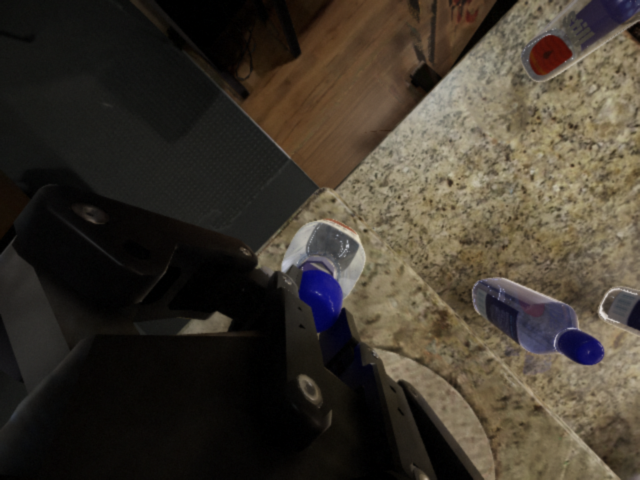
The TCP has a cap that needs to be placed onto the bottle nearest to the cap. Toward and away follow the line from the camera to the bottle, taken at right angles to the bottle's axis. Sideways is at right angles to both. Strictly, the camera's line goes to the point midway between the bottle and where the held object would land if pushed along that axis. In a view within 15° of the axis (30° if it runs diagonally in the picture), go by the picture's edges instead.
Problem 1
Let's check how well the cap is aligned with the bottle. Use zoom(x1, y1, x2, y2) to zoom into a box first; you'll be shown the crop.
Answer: zoom(260, 250, 370, 360)
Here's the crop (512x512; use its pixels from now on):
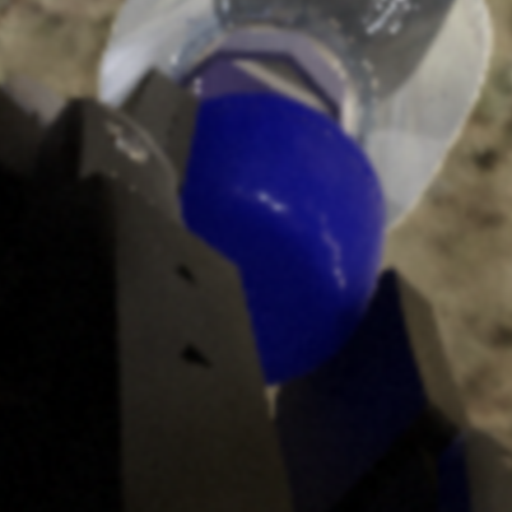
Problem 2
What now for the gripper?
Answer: Swing the cap's back end 16° nearer to the camera, pivoting on its leading end. Shift the cap 5 mm to the left and 2 mm nearer to the camera. Then guide it straight on.
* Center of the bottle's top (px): [249, 139]
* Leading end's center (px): [265, 196]
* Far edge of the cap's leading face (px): [221, 284]
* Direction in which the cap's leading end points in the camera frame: [0.21, -0.35, 0.91]
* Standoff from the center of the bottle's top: 13 mm
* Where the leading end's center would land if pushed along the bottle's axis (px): [277, 166]
